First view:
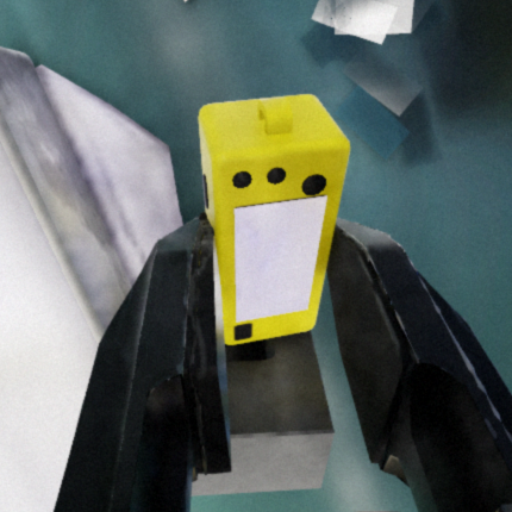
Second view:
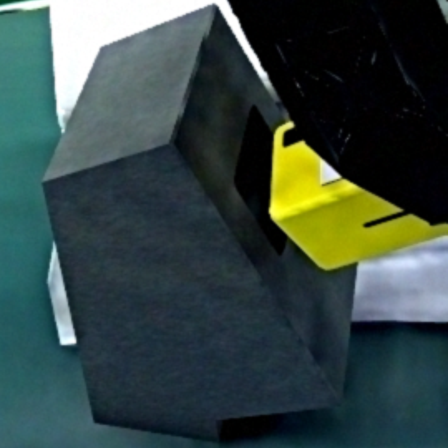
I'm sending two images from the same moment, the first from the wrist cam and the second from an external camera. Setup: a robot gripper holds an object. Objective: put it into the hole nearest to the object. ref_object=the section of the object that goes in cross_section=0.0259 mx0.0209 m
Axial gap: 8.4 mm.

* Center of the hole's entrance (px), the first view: (223, 328)
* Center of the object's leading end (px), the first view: (261, 310)
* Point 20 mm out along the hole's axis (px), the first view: (222, 279)
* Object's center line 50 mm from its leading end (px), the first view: (268, 166)
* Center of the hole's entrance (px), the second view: (267, 179)
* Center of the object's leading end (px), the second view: (295, 199)
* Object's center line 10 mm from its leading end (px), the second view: (341, 183)
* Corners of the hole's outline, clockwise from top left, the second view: (252, 100), (298, 176), (282, 261), (232, 182)
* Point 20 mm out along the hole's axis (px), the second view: (358, 155)
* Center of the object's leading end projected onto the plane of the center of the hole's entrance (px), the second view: (257, 209)
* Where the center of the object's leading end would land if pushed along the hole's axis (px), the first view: (260, 329)

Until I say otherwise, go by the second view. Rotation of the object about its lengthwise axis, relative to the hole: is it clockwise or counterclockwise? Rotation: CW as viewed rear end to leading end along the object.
Counterclockwise

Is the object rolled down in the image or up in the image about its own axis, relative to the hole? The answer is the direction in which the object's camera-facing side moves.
Down

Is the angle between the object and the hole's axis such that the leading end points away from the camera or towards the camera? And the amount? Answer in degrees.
Away, 4°

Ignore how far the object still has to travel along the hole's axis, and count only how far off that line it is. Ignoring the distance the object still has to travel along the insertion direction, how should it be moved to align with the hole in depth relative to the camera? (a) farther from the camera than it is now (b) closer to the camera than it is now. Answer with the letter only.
a

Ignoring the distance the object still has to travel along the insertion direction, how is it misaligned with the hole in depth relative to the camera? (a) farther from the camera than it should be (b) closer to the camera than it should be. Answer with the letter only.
b

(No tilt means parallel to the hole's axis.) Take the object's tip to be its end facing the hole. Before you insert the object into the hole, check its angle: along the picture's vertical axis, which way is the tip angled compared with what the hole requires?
Down

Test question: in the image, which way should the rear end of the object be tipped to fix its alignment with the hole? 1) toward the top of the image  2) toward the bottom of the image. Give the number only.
2

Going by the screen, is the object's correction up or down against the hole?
The correction is up on the screen.

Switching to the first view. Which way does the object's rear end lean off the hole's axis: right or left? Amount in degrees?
0°
